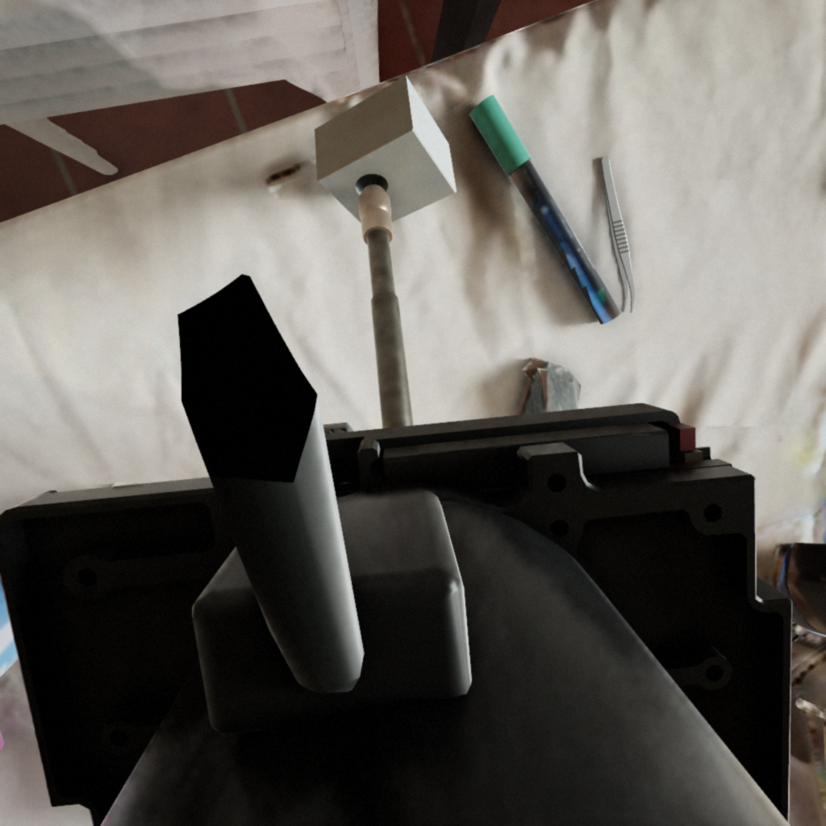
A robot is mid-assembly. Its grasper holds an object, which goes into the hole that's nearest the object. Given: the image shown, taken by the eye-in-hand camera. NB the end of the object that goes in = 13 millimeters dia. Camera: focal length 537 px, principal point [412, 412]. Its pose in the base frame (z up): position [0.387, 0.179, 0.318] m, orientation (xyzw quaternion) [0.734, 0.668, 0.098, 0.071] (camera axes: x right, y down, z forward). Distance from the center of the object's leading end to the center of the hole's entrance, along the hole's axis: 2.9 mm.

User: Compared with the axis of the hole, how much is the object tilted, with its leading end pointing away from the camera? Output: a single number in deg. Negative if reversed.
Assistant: +6.5
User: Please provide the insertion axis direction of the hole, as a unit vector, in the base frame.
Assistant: [-0.83, 0.00, -0.56]
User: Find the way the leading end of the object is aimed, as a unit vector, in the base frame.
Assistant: [-0.76, -0.01, -0.65]
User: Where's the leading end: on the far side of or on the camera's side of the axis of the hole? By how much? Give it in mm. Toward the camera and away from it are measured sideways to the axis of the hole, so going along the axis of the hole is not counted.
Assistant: Far side, 0.3 mm
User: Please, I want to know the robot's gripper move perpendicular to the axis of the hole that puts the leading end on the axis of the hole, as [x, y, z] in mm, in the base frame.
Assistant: [-0.2, -0.3, 0.3]
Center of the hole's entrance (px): [371, 186]
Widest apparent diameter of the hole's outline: 33 px
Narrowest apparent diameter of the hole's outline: 24 px
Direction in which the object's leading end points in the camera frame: [-0.11, -0.89, 0.45]
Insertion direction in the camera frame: [-0.10, -0.93, 0.35]
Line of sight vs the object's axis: 40.7°
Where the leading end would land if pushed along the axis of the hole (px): [372, 187]
